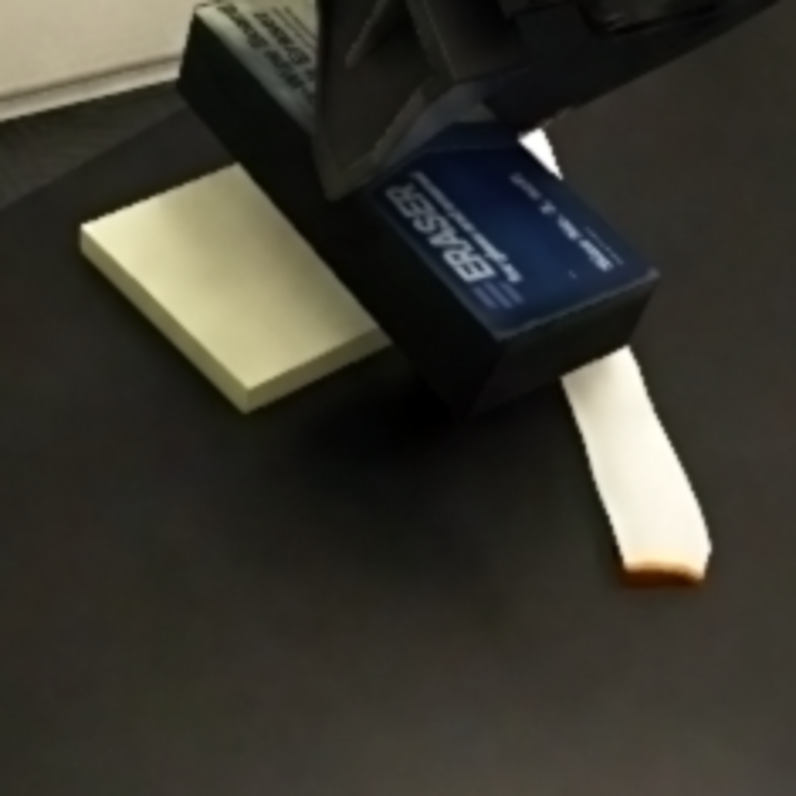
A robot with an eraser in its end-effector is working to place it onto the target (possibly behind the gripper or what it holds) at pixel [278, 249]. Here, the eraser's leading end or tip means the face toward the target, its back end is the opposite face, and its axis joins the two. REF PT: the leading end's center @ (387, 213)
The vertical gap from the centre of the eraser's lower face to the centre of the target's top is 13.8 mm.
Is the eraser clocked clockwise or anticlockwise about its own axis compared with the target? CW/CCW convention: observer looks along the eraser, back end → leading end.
Clockwise
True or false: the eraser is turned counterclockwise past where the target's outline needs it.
False
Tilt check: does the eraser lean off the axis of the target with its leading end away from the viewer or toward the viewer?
Away
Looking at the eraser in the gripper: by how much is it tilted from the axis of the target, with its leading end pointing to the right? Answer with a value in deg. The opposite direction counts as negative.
-9.7
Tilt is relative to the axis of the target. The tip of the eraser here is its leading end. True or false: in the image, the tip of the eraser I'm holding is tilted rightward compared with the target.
False
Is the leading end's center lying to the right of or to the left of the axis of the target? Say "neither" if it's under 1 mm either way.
Right
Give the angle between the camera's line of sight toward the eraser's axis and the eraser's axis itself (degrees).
49.9
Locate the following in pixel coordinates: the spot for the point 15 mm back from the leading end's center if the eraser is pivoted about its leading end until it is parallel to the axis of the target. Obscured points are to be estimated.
(394, 164)
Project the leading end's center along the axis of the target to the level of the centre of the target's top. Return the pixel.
(381, 254)
